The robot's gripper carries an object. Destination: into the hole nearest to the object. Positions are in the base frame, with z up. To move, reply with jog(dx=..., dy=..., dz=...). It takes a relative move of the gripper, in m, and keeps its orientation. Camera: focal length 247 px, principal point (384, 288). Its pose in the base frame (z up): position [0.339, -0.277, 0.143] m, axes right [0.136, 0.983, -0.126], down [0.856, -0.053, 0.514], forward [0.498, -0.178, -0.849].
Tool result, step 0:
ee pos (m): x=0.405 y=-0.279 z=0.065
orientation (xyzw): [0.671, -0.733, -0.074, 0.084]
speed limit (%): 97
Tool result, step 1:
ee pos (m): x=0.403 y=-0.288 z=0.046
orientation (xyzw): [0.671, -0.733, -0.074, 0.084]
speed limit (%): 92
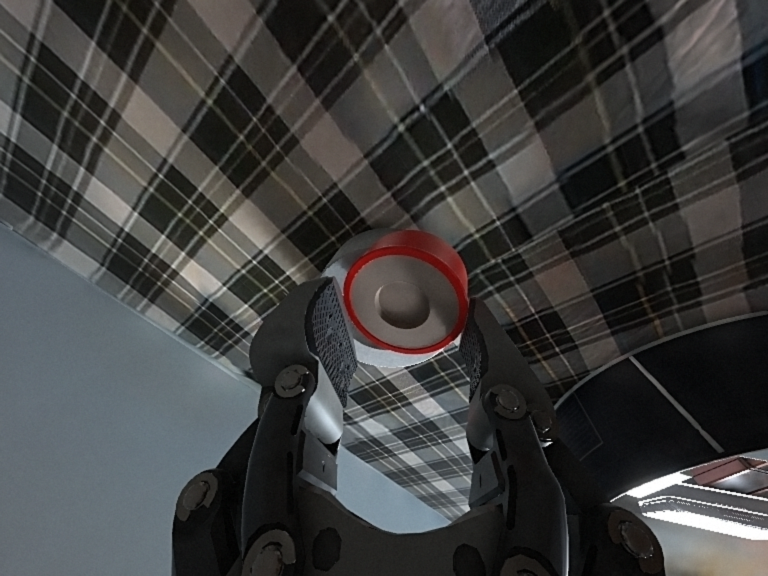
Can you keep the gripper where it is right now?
jog(dx=0.000, dy=0.000, dz=0.000)
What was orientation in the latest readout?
[0.671, -0.733, -0.074, 0.084]
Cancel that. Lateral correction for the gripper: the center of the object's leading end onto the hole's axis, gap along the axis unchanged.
jog(dx=0.025, dy=-0.019, dz=0.000)
